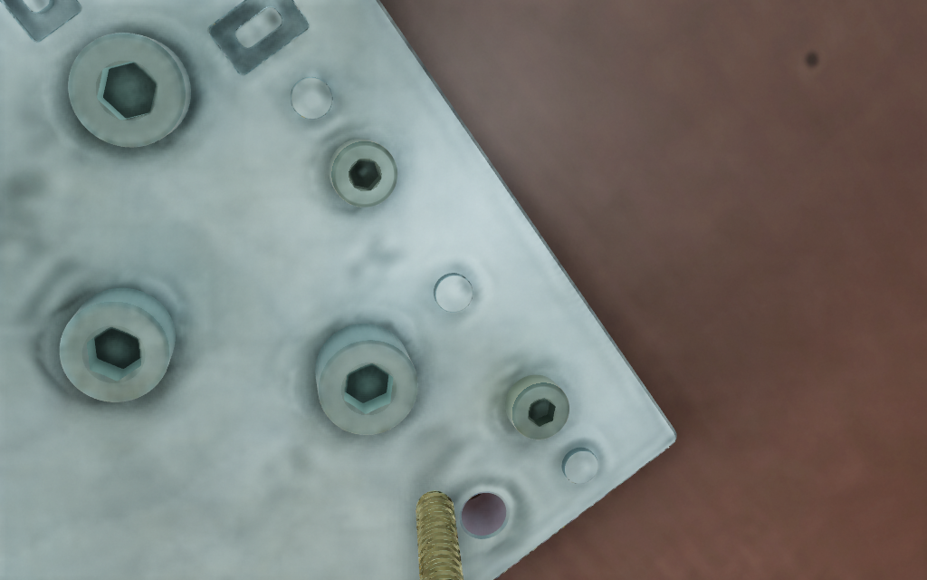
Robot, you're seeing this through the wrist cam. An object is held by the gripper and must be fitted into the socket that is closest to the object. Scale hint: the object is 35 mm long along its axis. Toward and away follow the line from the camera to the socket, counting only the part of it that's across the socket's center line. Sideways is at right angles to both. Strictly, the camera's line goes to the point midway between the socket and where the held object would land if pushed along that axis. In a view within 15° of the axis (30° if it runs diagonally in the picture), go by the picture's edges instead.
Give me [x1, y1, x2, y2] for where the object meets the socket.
[350, 330, 600, 580]
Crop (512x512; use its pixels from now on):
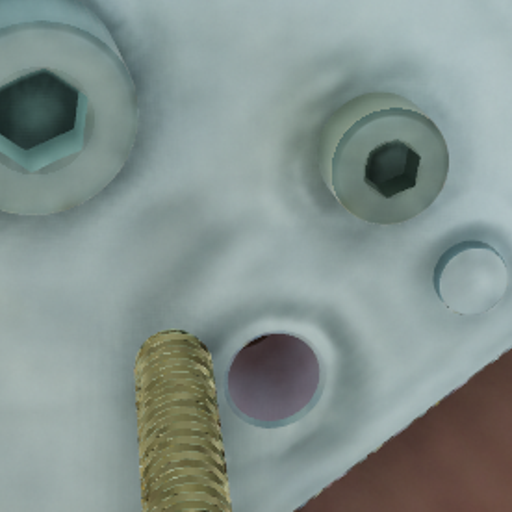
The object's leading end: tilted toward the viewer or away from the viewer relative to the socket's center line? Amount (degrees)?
0°
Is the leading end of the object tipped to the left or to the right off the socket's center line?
right
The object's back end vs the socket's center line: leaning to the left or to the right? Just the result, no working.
left
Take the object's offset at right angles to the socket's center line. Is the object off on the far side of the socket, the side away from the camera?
No
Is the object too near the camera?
Yes
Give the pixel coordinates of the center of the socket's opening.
(275, 379)
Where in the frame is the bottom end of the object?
(172, 355)
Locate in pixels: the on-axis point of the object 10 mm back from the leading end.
(180, 440)
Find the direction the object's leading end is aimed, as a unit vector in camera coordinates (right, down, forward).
[-0.07, -0.28, 0.96]
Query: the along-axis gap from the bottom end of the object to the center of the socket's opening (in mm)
9.2 mm
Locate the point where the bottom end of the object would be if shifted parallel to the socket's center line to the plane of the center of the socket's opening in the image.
(150, 296)
